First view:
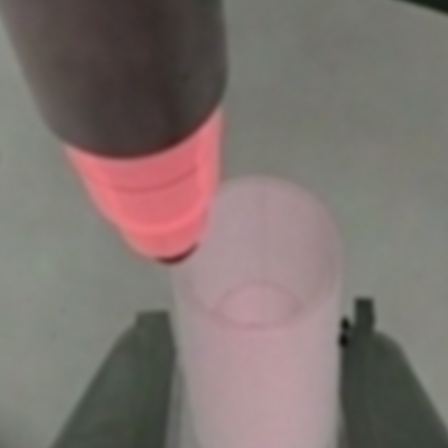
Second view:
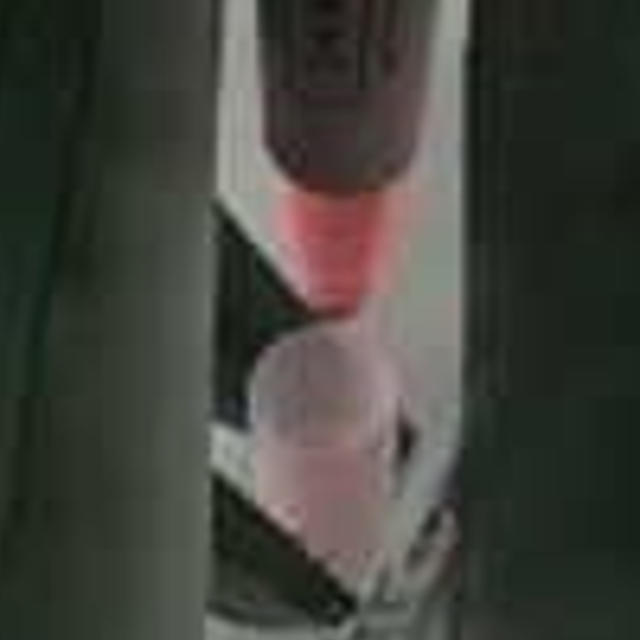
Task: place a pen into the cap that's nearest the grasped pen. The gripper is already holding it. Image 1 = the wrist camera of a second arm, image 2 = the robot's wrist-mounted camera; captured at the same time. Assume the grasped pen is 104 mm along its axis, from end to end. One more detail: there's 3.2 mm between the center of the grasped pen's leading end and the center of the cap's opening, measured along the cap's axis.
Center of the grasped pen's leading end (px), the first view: [176, 251]
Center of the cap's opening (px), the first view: [255, 253]
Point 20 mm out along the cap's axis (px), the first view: [249, 129]
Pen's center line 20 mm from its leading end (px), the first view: [146, 123]
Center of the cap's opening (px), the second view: [324, 392]
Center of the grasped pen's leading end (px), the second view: [333, 317]
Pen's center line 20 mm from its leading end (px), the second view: [338, 186]
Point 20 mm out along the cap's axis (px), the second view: [325, 280]
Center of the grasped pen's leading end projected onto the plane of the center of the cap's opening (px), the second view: [333, 334]
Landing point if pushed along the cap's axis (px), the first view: [179, 268]

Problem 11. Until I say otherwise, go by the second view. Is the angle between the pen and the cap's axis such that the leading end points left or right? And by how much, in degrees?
0°

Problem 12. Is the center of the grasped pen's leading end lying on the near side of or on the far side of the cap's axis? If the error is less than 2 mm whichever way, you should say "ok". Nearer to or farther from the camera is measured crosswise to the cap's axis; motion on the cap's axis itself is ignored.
Far side

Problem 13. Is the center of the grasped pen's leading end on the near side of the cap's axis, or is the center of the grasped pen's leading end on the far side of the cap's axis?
Far side

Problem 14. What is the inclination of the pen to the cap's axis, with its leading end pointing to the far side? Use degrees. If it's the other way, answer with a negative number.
-1

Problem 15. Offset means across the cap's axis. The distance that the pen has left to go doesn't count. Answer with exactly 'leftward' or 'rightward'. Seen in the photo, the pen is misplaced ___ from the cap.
rightward
